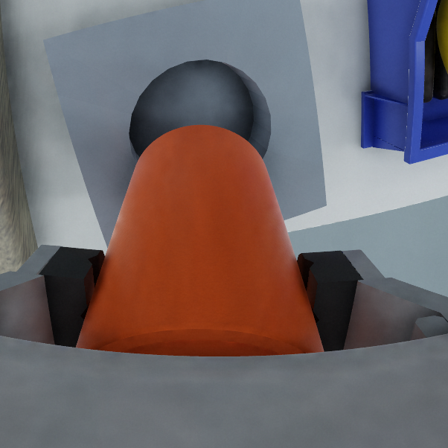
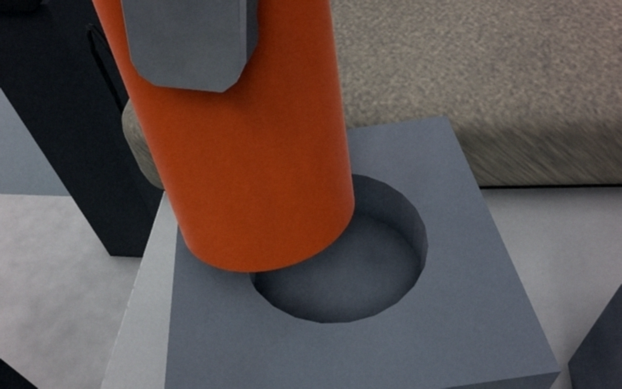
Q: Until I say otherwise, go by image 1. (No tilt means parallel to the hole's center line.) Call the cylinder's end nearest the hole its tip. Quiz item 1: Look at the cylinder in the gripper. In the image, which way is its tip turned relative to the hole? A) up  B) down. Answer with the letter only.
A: A

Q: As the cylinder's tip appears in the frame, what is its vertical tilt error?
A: Tip tilted up

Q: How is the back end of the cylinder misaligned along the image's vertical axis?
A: Tilted down

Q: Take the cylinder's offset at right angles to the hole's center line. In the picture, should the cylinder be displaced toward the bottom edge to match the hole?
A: No

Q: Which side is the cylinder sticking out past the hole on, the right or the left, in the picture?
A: left

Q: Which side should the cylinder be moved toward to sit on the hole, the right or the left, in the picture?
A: right

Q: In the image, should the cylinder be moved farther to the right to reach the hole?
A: Yes

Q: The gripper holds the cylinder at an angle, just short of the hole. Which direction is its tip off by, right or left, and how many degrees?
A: Right, 12.0 degrees
